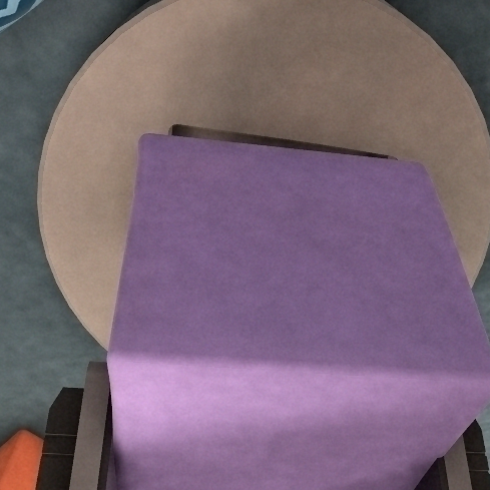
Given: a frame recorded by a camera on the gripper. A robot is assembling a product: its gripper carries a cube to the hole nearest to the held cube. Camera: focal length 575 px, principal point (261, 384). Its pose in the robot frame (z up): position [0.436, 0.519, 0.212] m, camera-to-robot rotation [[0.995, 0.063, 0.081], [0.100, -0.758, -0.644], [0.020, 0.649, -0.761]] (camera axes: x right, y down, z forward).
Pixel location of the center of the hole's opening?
(267, 247)
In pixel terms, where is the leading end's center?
(266, 257)
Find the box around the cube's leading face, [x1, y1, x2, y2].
[139, 128, 425, 344]
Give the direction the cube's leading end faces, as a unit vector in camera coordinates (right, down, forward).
[-0.03, -0.80, 0.60]
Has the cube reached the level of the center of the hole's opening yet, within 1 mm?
No
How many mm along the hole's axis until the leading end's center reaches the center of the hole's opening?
31.8 mm
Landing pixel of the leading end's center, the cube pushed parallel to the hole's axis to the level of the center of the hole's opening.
(264, 210)
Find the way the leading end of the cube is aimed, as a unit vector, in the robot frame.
[-0.04, 0.21, -0.98]
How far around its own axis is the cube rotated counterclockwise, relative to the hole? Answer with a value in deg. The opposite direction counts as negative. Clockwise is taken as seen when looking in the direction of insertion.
1
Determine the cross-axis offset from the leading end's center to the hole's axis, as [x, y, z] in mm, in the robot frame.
[2.6, -13.0, 0.0]
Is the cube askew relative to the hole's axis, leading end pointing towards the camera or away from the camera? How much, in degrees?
12° towards
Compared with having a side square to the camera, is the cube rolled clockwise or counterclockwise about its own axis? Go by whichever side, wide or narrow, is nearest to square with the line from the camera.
Clockwise
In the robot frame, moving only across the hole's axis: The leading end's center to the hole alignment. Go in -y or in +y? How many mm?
13.0 mm -y
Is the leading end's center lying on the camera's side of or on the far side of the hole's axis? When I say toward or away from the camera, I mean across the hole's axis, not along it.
Camera's side
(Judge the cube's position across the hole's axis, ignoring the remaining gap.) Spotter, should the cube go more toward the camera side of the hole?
No
